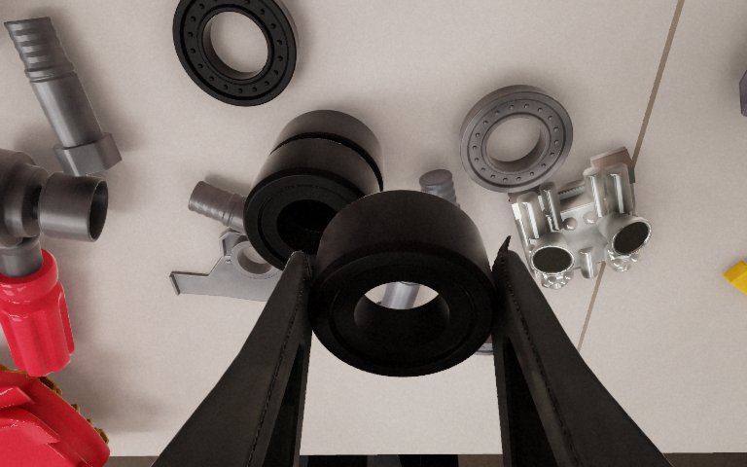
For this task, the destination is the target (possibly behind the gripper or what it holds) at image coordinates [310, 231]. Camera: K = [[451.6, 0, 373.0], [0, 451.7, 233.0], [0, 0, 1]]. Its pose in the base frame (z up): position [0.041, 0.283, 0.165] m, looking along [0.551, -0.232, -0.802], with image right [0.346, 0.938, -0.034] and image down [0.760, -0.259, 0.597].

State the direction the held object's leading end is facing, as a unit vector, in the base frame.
[0.01, 0.00, -1.00]

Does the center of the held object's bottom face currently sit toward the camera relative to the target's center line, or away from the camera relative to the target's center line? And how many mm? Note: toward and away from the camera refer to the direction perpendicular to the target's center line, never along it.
Toward, 11 mm

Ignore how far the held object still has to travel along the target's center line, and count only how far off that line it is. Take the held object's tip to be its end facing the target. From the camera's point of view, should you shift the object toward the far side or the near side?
The far side

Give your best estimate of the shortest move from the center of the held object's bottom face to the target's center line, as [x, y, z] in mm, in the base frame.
[-2.5, -29.9, 0.0]

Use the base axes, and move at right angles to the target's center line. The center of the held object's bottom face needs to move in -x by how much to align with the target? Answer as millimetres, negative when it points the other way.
3

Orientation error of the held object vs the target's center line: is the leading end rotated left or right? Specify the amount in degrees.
0 degrees

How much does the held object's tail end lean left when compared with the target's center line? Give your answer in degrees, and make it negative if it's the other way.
0

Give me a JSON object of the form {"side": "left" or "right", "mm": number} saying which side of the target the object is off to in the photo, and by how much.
{"side": "right", "mm": 28}

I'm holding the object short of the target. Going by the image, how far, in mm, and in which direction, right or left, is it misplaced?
28 mm, right
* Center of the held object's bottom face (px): [400, 258]
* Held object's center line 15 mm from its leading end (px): [401, 296]
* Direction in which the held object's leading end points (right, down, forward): [0.04, -0.59, 0.81]

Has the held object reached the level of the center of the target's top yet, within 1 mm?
No
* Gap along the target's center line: 22 mm
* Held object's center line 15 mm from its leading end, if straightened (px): [401, 296]
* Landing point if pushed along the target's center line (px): [399, 212]
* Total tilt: 0 degrees
